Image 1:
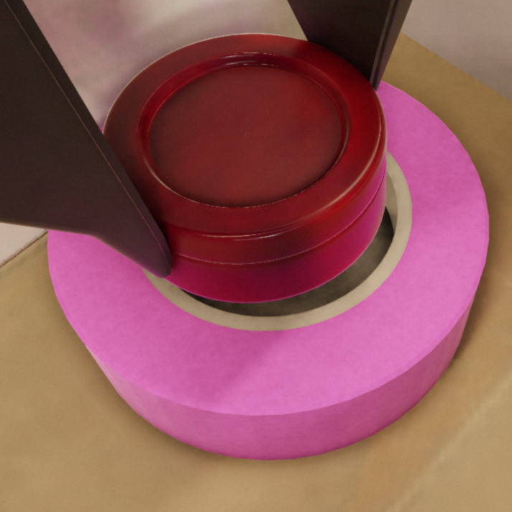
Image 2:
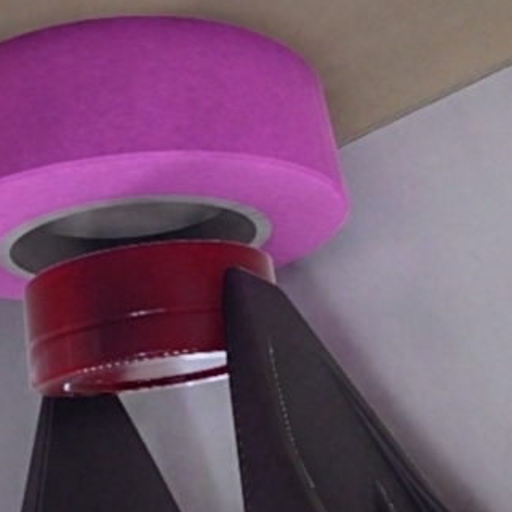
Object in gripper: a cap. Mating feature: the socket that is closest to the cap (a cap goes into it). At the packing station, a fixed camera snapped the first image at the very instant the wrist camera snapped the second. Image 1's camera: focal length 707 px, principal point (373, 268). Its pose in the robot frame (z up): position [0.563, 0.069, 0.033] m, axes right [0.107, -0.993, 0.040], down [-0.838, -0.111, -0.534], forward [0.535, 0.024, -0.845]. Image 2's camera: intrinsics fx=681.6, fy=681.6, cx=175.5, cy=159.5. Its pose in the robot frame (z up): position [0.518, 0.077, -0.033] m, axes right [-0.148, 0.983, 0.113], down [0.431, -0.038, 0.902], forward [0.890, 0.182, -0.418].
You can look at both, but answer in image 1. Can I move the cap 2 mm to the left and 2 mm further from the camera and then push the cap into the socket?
Not yet. That move goes the wrong way. Shift the cap 2 mm to the right and 2 mm further from the camera. Then slide it straight in.
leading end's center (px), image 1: (257, 192)
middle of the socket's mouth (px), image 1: (273, 206)
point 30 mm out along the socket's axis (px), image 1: (256, 83)
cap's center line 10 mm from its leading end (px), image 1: (250, 153)
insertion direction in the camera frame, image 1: [-0.04, 0.53, 0.84]
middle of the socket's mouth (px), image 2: (135, 248)
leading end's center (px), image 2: (148, 280)
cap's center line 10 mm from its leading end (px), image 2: (155, 335)
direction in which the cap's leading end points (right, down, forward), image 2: [-0.13, -0.90, 0.41]
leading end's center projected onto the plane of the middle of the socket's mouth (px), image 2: (145, 243)
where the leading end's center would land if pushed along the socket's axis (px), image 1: (261, 216)
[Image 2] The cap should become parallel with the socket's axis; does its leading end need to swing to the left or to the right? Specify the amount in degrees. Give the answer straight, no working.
1° right
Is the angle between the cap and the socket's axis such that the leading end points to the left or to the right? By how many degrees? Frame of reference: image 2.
1° left
